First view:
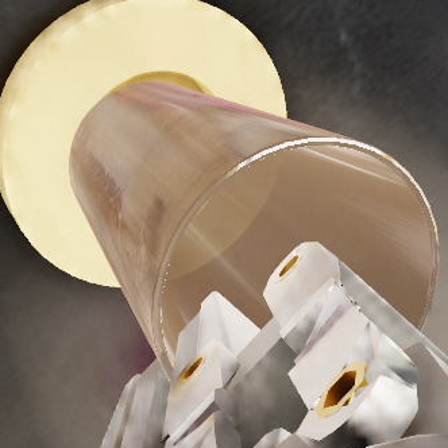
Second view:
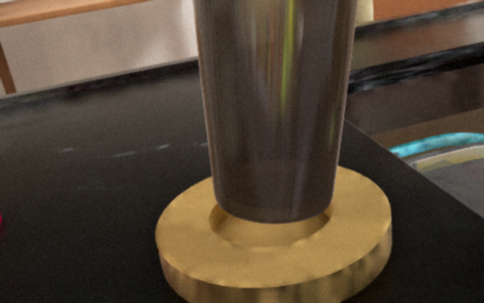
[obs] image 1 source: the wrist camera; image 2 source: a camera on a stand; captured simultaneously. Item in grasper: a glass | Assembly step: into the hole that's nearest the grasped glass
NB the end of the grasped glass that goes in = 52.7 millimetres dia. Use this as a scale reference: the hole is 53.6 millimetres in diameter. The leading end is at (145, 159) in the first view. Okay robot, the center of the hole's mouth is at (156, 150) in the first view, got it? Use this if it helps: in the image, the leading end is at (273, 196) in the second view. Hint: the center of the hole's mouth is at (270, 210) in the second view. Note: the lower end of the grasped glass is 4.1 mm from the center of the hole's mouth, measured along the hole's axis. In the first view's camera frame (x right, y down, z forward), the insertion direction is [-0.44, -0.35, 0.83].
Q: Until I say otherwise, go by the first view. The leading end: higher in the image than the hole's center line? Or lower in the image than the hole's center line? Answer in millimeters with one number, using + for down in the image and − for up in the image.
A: +0.7

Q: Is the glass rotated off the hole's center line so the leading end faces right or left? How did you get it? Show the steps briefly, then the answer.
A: Leading end at (145, 159)
50 mm back along its center line: (199, 204)
If it were straight, that would be at (214, 218)
The difference has a component of 13.7 px left
At about 3.4 px/mm, that's 13.7 / 3.4 = 4.0 mm
Its back end leans asin(4.0 / 50) = 5° that way, so its leading end points right
Answer: right

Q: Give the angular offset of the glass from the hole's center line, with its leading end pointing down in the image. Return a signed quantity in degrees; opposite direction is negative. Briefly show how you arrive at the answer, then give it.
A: Leading end at (145, 159)
50 mm back along its center line: (199, 204)
If it were straight, that would be at (214, 218)
The difference has a component of 15.7 px up in the image
At about 3.37 px/mm, that's 15.7 / 3.37 = 4.7 mm
Its back end leans asin(4.7 / 50) = 5° that way, so its leading end points down in the image
Answer: +5

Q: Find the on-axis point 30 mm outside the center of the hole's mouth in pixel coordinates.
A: (194, 182)

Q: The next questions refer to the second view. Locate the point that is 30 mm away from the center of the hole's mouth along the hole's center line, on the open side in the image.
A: (261, 147)

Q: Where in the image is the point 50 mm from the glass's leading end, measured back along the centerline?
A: (274, 85)

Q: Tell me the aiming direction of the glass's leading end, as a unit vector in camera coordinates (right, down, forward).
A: [0.02, 0.92, 0.39]

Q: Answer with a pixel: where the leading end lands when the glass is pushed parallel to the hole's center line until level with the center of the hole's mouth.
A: (274, 204)

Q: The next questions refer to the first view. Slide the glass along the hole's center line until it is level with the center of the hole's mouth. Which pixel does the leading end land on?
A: (141, 155)

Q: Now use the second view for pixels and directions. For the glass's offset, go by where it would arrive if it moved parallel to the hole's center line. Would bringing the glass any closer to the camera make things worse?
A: No

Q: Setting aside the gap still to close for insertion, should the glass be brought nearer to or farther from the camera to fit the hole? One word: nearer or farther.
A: nearer
